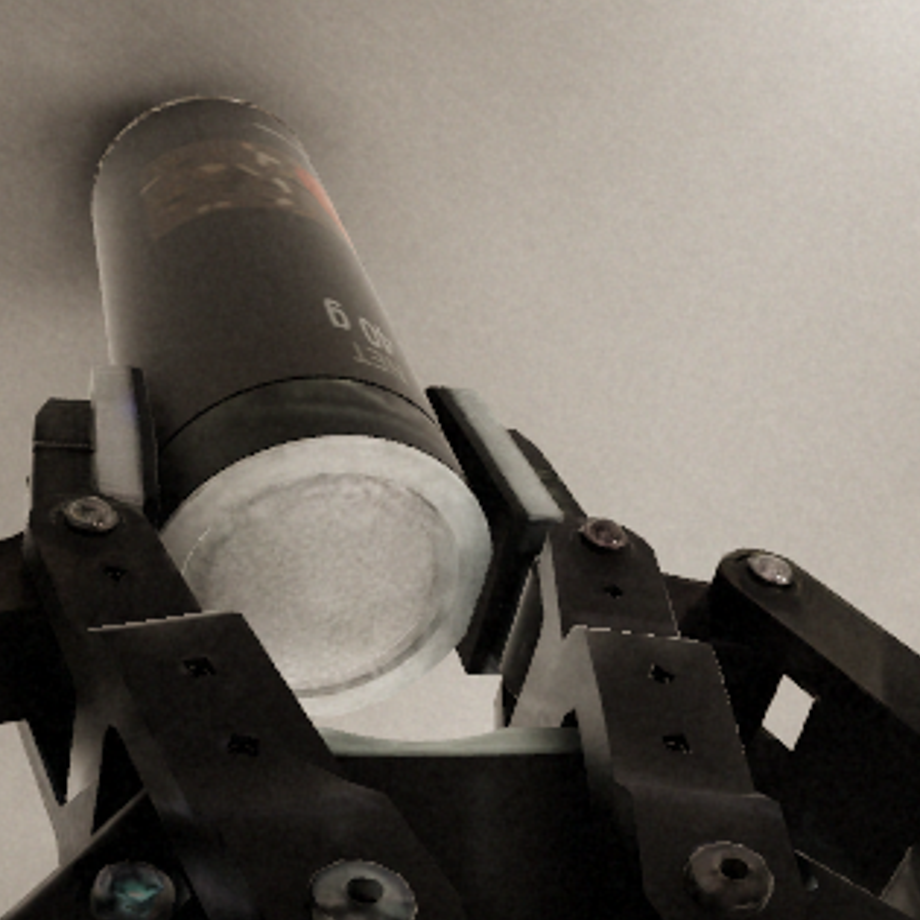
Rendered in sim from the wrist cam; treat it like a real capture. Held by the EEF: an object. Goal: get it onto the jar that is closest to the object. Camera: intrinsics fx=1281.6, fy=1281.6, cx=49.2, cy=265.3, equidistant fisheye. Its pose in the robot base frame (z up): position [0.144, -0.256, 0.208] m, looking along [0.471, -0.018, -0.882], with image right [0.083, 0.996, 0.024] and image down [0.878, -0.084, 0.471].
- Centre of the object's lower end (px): [299, 526]
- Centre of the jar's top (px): [297, 514]
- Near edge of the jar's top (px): [259, 382]
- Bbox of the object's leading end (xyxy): [129, 378, 460, 652]
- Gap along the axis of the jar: 2 mm
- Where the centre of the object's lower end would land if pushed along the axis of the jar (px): [296, 514]
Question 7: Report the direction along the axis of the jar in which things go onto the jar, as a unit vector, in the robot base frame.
[0.00, 0.00, -1.00]
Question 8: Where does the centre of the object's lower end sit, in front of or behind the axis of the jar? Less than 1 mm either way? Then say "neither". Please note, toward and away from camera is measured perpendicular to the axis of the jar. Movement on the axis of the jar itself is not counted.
neither
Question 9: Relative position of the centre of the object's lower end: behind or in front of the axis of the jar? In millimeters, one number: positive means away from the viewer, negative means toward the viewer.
0
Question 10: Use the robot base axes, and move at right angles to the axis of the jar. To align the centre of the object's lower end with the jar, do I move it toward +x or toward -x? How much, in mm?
0 mm
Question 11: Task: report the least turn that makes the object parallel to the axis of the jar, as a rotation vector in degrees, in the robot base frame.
[0, 4, 0]
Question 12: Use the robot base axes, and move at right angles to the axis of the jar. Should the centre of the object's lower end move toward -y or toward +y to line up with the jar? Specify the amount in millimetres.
0 mm
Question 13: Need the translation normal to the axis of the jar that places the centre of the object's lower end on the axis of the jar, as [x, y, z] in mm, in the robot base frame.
[0.1, 0.1, 0.0]
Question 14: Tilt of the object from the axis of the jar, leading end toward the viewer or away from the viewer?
Away
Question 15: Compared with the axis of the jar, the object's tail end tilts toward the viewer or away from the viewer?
Toward
